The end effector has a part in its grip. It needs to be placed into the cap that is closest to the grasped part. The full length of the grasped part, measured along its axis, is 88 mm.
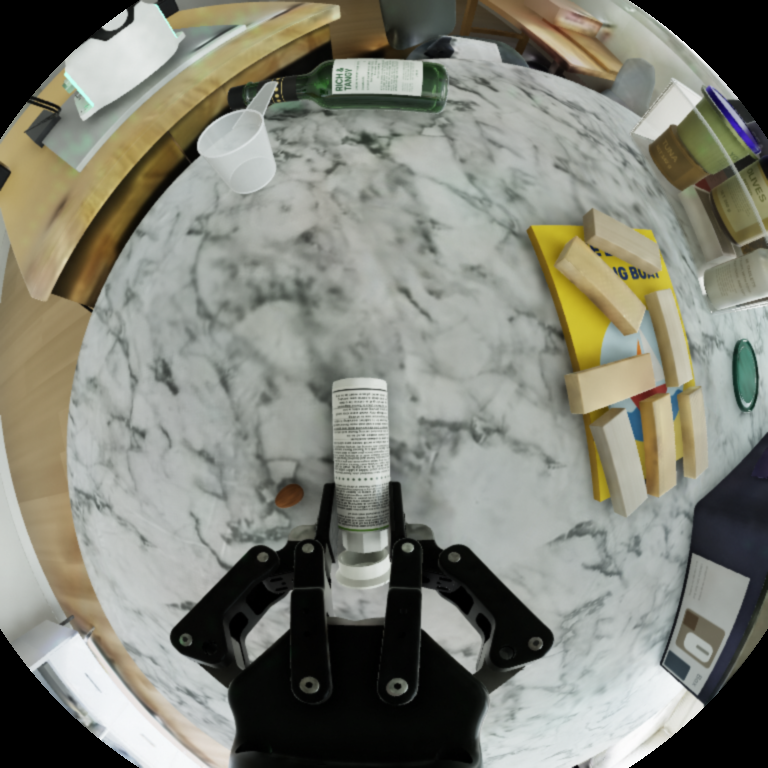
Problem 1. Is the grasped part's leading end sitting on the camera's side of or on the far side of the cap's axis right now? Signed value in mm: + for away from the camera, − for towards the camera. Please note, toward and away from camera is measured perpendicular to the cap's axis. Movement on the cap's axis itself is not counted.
-8.7
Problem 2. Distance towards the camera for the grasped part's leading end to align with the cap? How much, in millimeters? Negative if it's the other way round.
-8.7
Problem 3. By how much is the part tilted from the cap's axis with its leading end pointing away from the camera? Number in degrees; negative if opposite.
-4
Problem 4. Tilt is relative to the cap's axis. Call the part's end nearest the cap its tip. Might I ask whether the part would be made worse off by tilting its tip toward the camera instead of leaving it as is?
Yes
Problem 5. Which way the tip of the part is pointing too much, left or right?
It points too much to the left.
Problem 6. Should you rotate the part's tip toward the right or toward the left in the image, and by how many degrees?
Toward the right, 5°
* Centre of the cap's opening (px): [363, 555]
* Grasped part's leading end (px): [365, 545]
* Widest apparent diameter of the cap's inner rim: 44 px
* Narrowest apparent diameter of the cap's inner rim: 19 px
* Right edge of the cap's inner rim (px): [385, 552]
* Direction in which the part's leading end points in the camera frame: [0.03, 0.99, -0.16]
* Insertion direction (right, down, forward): [0.11, 0.99, -0.08]
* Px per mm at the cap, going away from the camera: 0.7
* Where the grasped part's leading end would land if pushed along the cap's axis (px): [367, 561]
